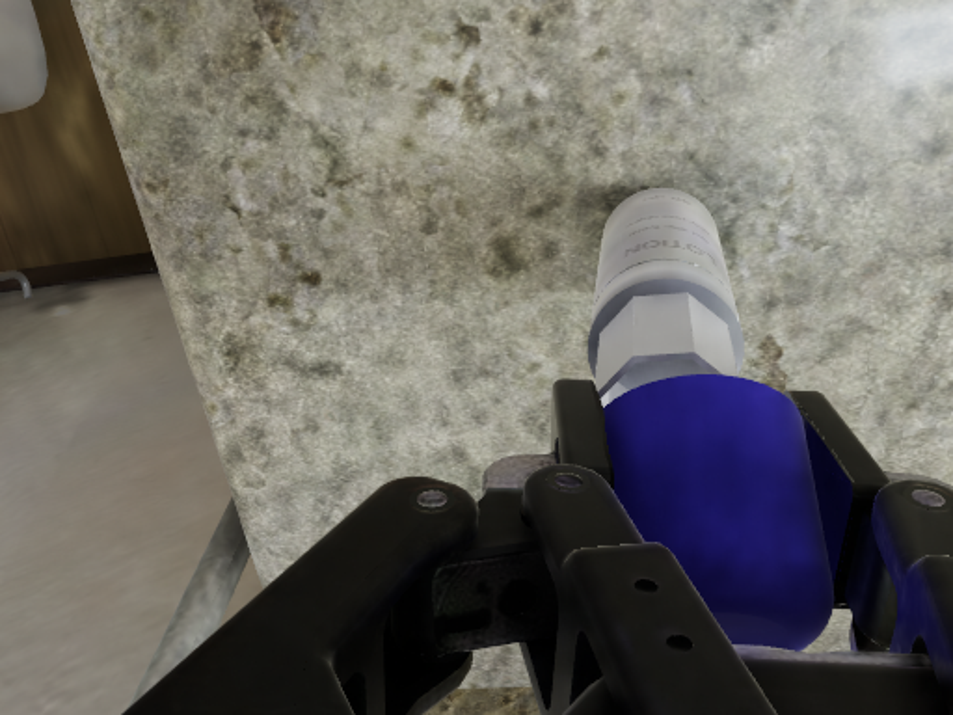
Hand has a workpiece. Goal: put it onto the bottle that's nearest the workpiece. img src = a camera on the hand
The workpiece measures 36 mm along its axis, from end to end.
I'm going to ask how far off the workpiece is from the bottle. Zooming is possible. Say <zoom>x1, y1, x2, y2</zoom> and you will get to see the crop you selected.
<zoom>443, 170, 953, 680</zoom>
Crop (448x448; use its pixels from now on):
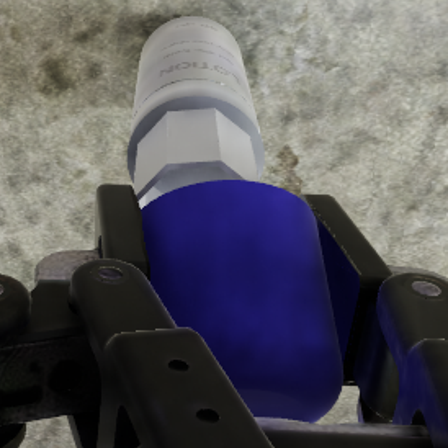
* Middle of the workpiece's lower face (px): (220, 235)
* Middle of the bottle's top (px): (196, 219)
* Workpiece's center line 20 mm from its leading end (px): (230, 328)
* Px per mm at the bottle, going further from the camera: 3.9
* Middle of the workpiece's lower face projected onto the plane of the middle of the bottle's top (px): (214, 188)
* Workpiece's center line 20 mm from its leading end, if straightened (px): (226, 292)
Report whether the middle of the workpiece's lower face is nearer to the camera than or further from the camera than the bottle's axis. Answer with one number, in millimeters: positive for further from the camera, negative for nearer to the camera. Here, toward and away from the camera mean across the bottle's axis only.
-7
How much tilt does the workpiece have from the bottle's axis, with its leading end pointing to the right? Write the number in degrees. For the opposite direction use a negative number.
0
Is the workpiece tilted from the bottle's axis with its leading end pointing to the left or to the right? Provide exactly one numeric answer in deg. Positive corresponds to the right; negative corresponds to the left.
0
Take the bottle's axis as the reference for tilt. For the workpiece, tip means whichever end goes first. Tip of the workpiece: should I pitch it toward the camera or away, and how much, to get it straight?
Away, 27°
